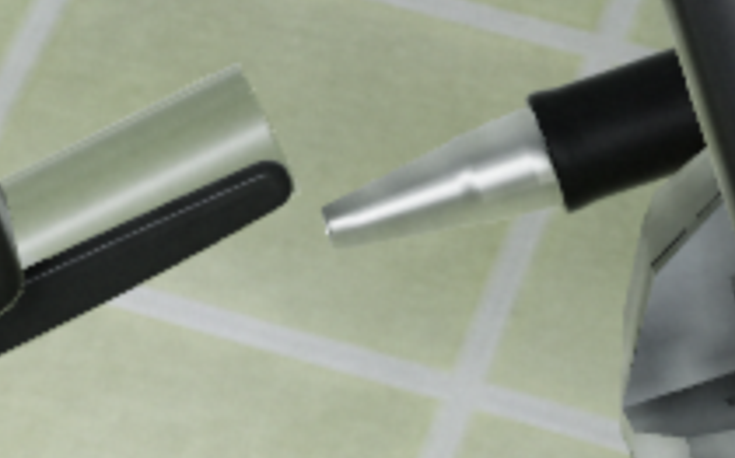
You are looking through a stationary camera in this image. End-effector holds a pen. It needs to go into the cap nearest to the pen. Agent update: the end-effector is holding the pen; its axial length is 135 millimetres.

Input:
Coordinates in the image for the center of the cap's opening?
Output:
(269, 126)
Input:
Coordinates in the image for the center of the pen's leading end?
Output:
(327, 229)
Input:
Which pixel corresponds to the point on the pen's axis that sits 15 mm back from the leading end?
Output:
(540, 157)
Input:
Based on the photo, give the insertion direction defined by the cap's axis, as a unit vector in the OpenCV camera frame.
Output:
[-0.89, 0.44, 0.09]
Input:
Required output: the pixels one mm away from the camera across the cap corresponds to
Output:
0.4
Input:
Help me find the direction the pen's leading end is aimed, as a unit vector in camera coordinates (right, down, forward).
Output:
[-0.95, 0.32, 0.05]
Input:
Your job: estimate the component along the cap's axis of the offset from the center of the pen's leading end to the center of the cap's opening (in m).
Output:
0.0005
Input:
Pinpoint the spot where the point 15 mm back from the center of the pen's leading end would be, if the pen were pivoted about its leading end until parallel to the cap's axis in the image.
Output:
(530, 131)
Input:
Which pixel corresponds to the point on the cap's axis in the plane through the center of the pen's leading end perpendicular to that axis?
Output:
(276, 123)
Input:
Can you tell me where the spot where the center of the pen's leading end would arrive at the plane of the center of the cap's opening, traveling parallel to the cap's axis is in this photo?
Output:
(320, 233)
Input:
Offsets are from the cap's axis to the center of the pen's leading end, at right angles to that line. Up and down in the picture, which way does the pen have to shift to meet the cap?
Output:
Up
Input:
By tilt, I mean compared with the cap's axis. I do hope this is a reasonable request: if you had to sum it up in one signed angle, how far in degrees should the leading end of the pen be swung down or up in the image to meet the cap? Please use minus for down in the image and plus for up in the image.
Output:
-7°
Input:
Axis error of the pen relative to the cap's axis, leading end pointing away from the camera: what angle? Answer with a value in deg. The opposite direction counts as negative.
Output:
-3
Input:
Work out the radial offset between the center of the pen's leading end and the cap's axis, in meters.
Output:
0.0084
